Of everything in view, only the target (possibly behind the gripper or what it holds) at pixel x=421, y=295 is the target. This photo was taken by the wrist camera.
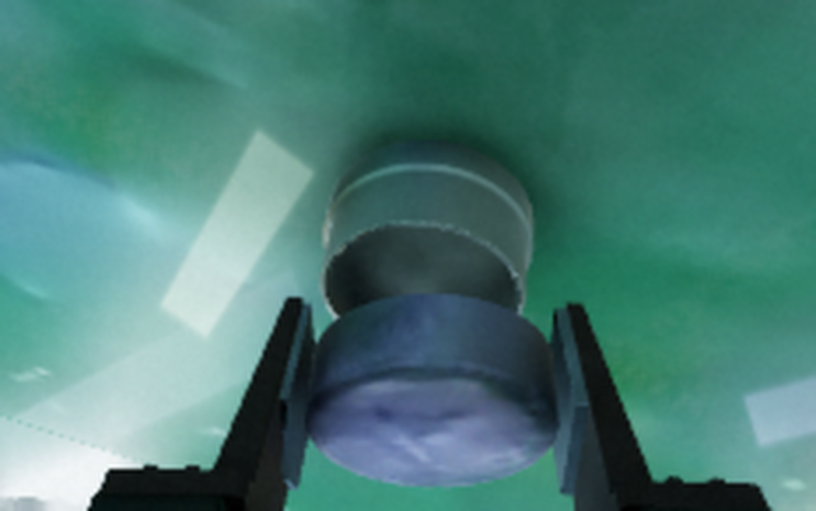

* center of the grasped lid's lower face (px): (432, 367)
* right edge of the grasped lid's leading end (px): (551, 373)
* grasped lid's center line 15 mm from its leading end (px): (431, 418)
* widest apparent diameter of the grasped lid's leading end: 240 px
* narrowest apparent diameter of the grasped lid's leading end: 131 px
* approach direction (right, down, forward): [0.09, -0.77, 0.63]
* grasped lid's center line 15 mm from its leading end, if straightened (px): (428, 416)
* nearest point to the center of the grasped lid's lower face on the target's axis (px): (413, 367)
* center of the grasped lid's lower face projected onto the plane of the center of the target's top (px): (439, 294)
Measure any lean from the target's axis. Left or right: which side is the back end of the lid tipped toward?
Right
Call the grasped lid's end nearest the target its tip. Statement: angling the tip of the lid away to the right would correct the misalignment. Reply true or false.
true
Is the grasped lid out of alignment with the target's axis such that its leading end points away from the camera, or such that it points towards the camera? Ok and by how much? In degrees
3 deg towards
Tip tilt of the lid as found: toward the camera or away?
As found, the tip is tilted 3° toward the camera.
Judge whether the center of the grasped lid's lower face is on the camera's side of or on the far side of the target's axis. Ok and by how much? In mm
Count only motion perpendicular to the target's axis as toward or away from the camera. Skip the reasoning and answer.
1.1 mm to the camera's side
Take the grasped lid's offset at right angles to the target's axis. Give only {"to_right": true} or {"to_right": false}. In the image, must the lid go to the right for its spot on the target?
{"to_right": false}
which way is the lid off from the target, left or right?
right
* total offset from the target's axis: 5.1 mm
